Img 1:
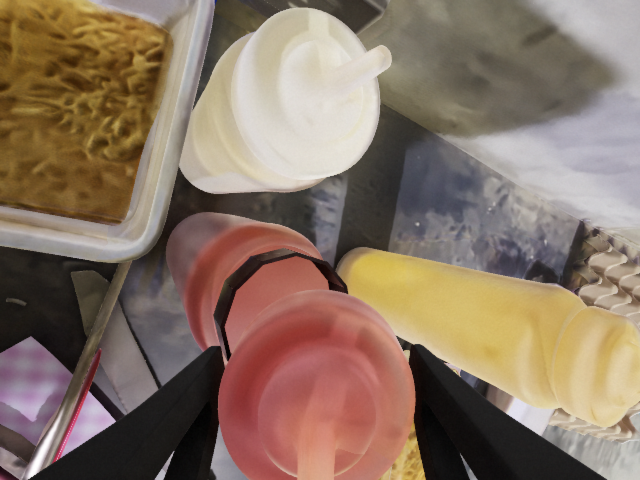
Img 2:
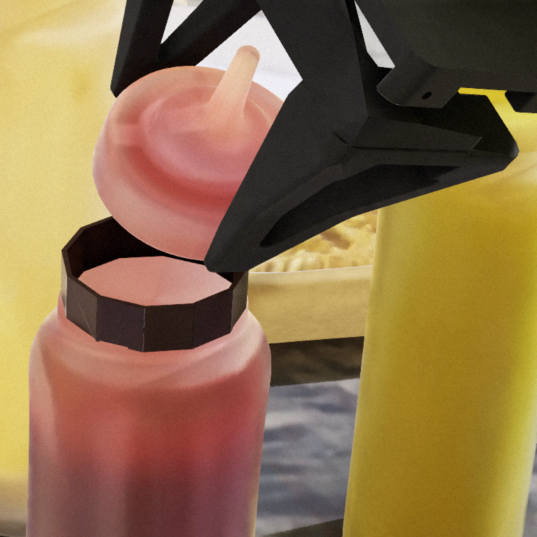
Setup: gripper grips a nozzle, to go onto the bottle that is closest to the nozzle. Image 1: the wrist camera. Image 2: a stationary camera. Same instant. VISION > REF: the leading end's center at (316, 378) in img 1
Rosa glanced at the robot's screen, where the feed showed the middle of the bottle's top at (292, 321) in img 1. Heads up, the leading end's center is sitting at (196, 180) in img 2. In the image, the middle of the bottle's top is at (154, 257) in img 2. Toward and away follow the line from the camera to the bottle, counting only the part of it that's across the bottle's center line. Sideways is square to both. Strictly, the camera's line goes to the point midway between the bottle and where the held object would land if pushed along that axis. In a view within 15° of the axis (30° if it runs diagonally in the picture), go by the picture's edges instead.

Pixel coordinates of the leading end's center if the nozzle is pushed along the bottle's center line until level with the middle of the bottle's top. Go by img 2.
(192, 249)

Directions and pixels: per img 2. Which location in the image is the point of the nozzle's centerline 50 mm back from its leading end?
(247, 61)

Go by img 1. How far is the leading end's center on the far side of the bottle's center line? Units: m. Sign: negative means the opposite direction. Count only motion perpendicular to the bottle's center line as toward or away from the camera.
0.0081

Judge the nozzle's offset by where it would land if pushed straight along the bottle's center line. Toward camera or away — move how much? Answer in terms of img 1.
8.1 mm toward the camera.

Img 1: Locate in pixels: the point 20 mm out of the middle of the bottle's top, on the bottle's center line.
(316, 341)

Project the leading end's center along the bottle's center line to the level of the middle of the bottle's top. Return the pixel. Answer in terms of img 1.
(291, 351)

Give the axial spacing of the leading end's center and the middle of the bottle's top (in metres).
0.0214 m

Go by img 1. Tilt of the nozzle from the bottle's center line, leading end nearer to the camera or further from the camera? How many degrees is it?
further, 19°

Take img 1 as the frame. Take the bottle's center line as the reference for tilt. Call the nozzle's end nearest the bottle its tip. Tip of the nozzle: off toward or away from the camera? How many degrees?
Away, 19°

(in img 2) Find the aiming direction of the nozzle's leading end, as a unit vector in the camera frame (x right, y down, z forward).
[-0.28, 0.55, 0.79]

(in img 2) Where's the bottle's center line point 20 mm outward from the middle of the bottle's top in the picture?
(157, 192)

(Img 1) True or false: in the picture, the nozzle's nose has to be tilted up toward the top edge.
False

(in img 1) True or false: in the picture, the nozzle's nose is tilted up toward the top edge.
True

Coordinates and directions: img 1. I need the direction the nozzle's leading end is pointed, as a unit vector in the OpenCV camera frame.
[0.00, -0.10, 0.99]

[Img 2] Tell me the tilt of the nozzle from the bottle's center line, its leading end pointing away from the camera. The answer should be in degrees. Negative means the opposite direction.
23

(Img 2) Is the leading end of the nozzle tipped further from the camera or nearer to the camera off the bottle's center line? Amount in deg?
further, 23°
